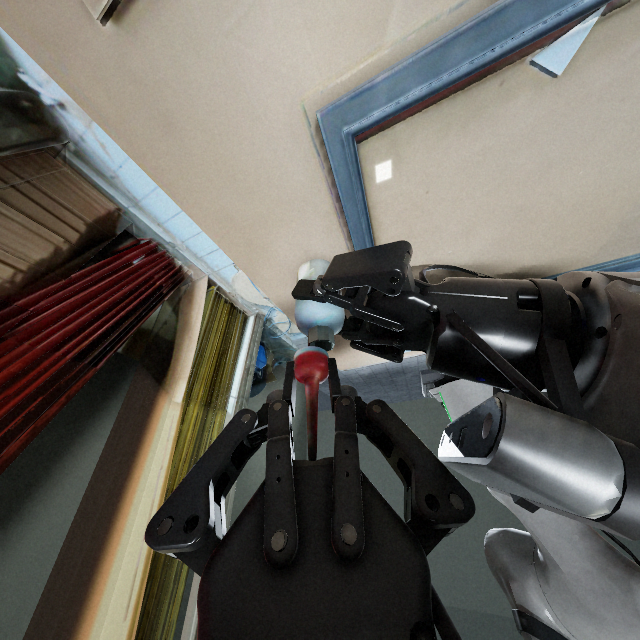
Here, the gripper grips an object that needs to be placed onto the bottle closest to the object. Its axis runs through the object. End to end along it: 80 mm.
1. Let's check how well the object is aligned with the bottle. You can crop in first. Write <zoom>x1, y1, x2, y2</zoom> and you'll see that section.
<zoom>250, 310, 410, 470</zoom>
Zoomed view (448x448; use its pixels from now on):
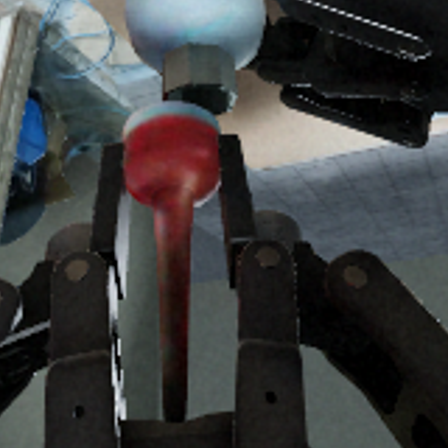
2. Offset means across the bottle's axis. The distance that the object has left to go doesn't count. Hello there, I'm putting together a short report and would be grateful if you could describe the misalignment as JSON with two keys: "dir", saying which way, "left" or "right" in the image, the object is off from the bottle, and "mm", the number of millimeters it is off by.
{"dir": "left", "mm": 9}
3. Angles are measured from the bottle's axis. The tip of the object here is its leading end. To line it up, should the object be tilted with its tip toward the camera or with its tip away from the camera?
Tilt it 14° with its tip toward the camera.
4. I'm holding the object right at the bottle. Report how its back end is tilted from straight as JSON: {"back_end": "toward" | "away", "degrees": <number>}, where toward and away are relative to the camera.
{"back_end": "toward", "degrees": 14}
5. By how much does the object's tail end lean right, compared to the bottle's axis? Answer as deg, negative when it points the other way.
1
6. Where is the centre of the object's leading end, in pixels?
(172, 133)
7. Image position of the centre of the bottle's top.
(198, 102)
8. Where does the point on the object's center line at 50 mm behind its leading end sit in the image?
(175, 294)
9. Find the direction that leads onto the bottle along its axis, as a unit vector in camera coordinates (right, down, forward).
[-0.03, -0.80, 0.60]
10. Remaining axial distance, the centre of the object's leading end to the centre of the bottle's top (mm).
11 mm
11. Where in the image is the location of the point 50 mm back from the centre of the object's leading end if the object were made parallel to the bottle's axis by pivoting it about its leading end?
(173, 308)
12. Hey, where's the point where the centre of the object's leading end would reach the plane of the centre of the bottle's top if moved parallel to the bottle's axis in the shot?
(171, 103)
